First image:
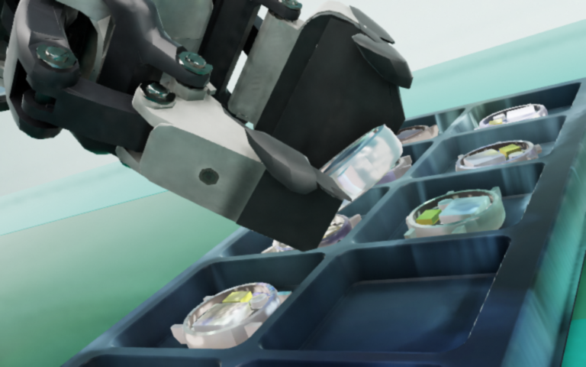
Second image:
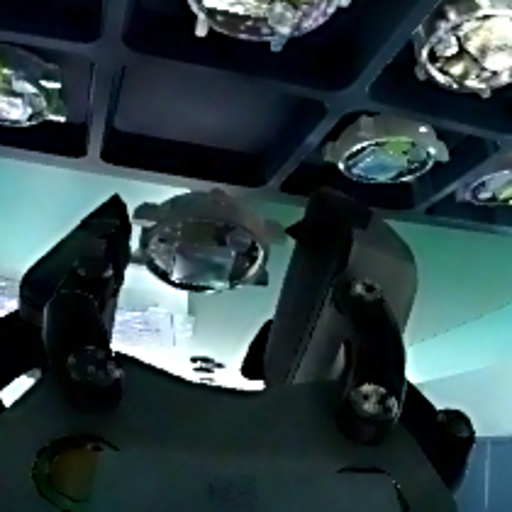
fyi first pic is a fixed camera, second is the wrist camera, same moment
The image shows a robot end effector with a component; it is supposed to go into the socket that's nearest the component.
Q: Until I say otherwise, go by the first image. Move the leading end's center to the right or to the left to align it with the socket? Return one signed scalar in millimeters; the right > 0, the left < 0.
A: -1
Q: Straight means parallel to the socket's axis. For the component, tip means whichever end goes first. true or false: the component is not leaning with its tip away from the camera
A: true
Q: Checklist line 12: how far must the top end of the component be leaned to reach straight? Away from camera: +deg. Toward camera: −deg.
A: -7°
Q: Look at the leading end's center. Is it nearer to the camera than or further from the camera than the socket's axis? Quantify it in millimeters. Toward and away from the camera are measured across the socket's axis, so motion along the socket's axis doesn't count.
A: further, 3 mm
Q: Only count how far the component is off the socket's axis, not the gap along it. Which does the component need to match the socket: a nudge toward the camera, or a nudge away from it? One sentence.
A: It needs a nudge toward the camera.
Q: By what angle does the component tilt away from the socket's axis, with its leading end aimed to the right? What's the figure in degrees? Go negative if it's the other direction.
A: 20
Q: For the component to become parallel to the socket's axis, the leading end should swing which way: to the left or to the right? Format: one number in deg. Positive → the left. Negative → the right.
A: 20
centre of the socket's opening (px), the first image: [387, 289]
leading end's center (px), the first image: [355, 189]
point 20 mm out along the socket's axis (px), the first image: [367, 229]
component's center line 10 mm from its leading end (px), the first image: [334, 162]
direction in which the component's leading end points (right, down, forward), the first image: [0.63, 0.77, 0.07]
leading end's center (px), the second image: [205, 232]
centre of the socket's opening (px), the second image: [203, 136]
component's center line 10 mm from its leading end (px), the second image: [203, 259]
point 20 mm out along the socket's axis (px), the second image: [198, 194]
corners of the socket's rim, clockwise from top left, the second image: [117, 60], [335, 104], [262, 189], [99, 162]
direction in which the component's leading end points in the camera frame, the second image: [0.09, -0.64, 0.76]
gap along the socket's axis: 32 mm
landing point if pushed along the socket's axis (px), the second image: [212, 136]
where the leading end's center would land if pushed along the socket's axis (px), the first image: [387, 285]
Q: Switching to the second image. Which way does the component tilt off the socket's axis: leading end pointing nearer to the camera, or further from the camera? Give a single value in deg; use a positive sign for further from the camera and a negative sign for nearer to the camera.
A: 21
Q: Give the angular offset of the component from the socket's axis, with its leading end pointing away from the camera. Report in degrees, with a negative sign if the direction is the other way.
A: 21
